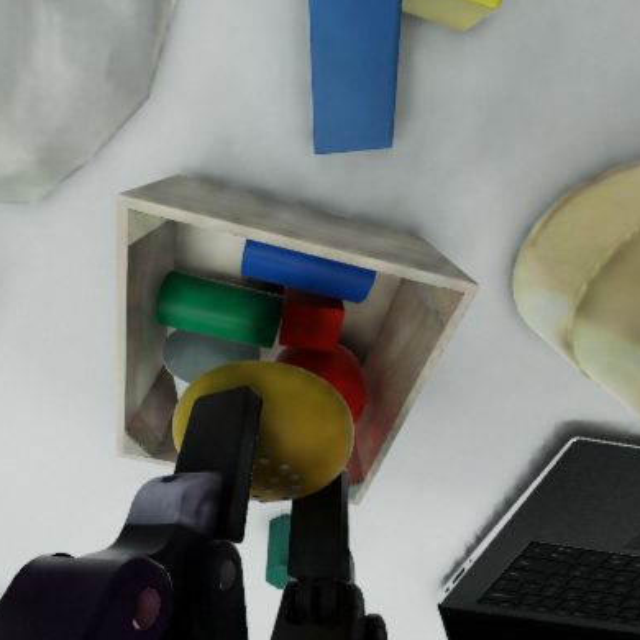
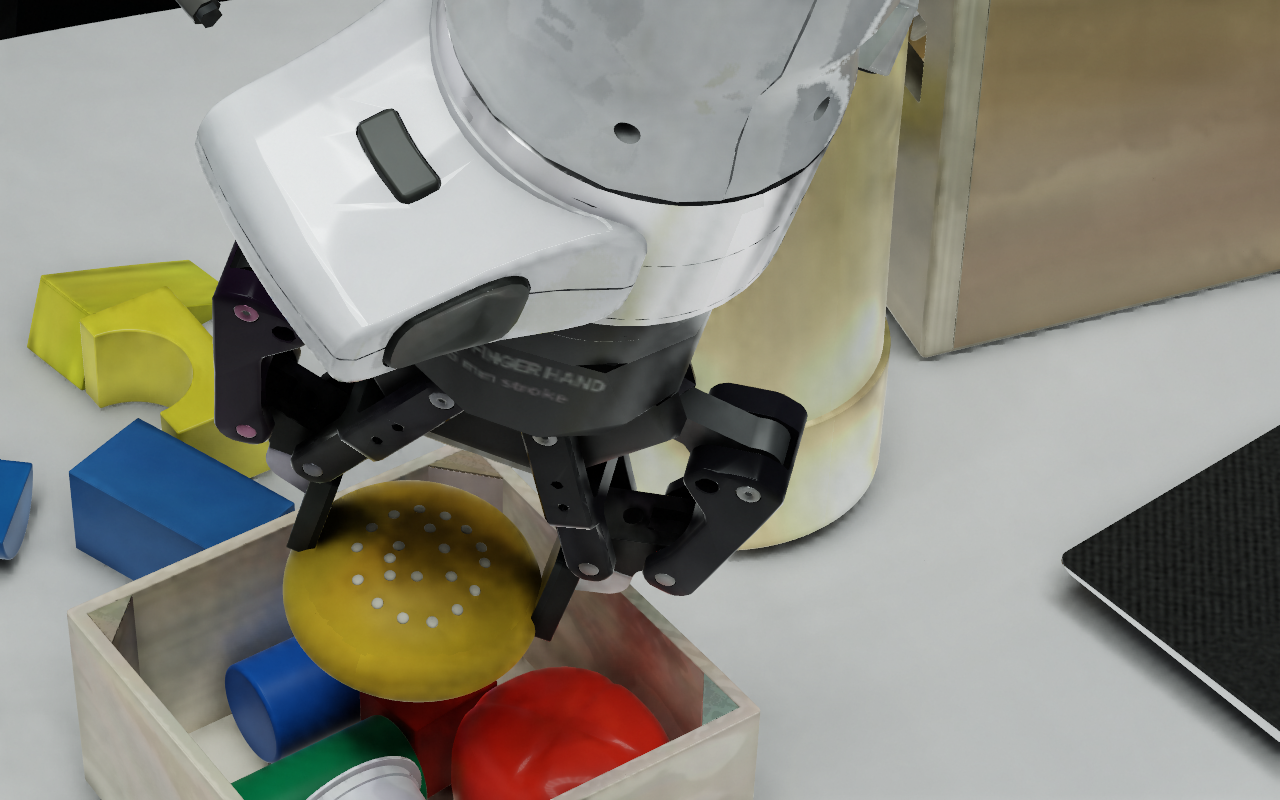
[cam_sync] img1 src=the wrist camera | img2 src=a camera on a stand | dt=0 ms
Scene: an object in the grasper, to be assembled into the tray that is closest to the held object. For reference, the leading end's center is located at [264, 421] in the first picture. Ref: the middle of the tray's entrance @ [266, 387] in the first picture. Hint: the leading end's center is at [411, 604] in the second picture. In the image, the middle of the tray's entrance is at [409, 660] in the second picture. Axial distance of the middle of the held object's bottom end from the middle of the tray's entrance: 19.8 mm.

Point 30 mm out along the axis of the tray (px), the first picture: [260, 440]
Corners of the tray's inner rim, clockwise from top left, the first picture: [128, 208], [468, 292], [353, 499], [123, 453]
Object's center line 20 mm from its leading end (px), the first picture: [258, 469]
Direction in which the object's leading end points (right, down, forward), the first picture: [0.07, -0.61, 0.79]
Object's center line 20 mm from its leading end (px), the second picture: [417, 553]
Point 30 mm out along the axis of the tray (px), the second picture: [408, 576]
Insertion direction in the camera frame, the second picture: [-0.03, 0.76, 0.65]
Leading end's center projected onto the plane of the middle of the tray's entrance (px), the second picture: [412, 659]
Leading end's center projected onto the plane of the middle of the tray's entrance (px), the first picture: [268, 387]
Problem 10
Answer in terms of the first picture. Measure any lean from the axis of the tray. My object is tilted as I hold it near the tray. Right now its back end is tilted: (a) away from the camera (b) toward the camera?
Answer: a
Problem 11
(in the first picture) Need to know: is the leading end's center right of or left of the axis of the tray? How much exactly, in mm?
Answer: Right, 0.8 mm
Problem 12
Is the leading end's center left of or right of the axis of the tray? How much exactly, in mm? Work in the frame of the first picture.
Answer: Right, 0.8 mm
